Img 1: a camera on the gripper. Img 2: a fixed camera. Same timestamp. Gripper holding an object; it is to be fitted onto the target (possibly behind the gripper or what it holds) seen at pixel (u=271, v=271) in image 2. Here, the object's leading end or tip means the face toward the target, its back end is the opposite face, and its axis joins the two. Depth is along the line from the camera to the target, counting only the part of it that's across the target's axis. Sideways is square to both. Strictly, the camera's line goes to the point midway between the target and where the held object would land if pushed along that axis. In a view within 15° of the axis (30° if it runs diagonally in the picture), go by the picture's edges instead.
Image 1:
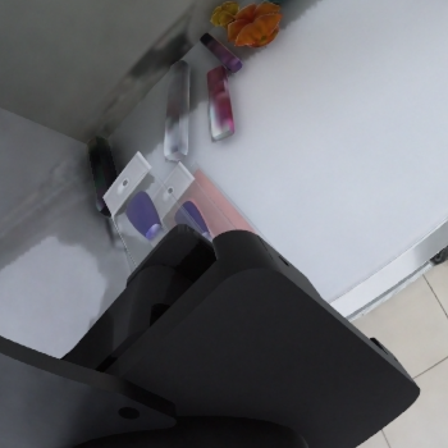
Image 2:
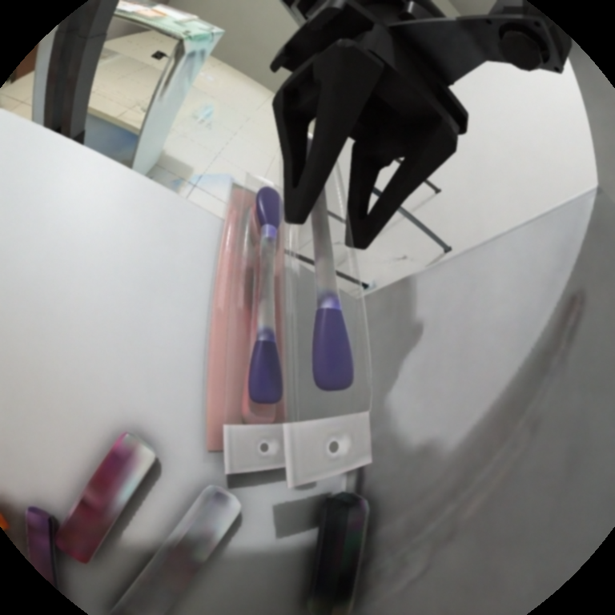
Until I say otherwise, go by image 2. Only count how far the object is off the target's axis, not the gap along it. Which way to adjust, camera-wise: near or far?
Far.
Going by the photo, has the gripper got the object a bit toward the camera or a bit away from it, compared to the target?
A bit toward the camera, 6 mm.
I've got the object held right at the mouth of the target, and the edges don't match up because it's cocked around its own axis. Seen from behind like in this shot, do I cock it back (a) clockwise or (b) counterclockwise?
a
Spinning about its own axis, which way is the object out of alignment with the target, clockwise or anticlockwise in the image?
It's out anticlockwise.
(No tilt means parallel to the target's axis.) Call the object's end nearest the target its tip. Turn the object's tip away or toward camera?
toward
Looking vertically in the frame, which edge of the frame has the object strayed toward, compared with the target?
The bottom edge
